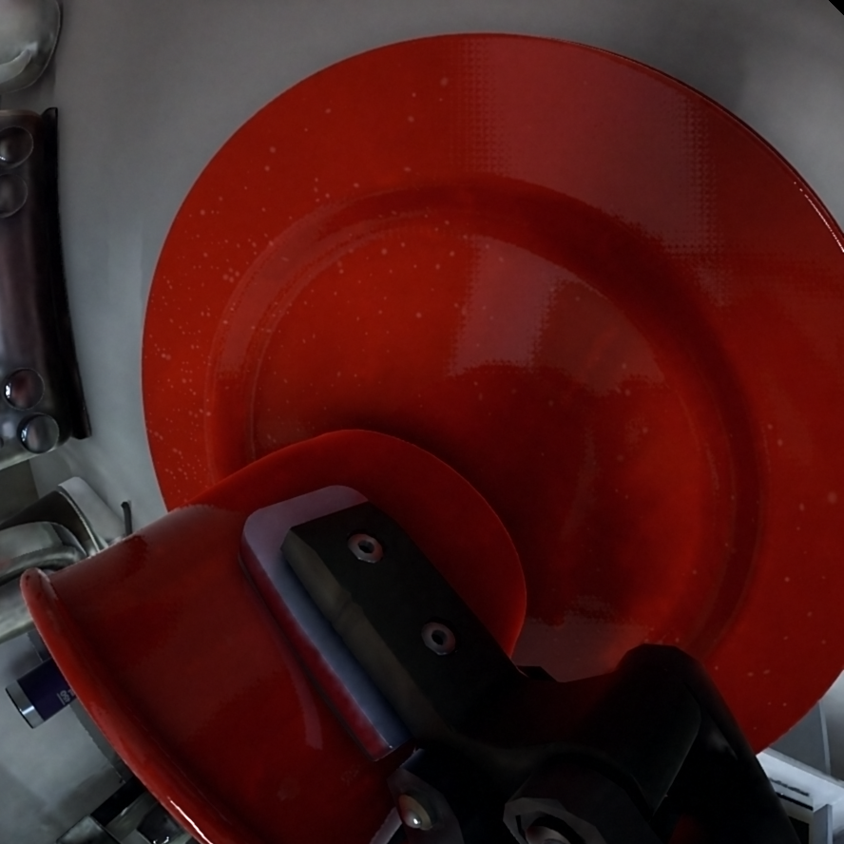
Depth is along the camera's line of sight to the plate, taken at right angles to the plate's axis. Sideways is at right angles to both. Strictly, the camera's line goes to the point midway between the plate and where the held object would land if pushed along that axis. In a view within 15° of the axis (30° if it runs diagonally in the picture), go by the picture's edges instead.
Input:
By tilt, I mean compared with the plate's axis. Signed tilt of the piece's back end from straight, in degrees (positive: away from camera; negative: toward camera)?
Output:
+5°
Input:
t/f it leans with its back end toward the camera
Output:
false
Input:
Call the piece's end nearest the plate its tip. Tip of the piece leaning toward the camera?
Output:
Yes
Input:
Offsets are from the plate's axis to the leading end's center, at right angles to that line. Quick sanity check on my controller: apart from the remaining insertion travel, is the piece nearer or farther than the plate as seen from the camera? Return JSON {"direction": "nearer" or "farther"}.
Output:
{"direction": "farther"}
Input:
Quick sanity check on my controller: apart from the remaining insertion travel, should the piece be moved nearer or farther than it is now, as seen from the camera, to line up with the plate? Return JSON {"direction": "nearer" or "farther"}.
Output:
{"direction": "nearer"}
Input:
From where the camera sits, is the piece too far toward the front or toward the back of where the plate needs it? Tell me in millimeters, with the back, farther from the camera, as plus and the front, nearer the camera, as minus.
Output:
+0.6 mm
